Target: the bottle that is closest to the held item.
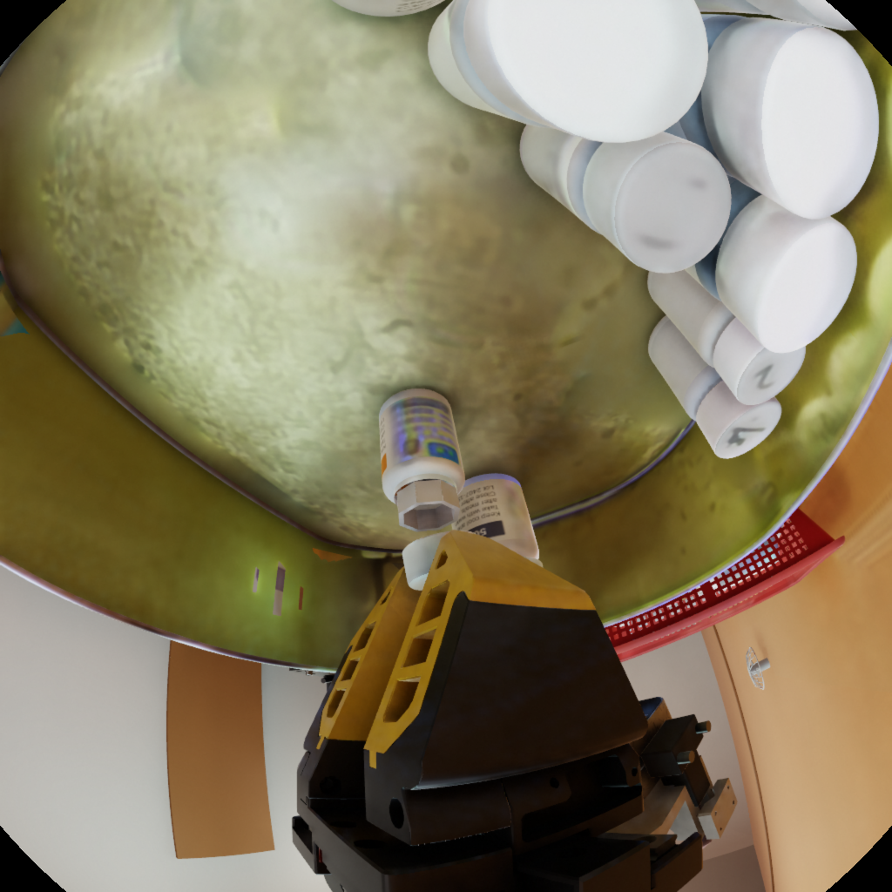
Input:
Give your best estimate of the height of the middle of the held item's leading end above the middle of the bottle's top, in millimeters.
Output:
5.1 mm
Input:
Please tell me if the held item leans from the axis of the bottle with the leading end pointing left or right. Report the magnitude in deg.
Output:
left, 4°
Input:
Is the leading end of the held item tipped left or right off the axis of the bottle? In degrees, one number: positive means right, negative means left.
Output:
-4
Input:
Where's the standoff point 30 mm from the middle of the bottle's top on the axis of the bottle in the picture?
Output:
[442, 616]
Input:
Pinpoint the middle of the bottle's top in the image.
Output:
[428, 517]
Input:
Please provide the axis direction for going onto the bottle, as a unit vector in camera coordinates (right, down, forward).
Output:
[-0.14, -0.77, 0.62]
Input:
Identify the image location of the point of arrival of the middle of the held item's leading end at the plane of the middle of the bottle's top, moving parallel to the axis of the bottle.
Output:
[438, 530]
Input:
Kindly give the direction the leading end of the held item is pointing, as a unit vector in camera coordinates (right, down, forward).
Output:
[-0.21, -0.82, 0.53]
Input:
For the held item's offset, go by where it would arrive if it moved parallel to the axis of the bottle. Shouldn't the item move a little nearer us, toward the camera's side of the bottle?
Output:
Yes
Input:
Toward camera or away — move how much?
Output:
9.7 mm toward the camera.
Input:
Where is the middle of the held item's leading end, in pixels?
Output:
[440, 545]
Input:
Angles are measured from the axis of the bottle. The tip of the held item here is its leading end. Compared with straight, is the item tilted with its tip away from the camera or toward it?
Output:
It's tilted with its tip toward the camera.
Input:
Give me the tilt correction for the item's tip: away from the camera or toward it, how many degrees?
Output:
Away from the camera, 6°
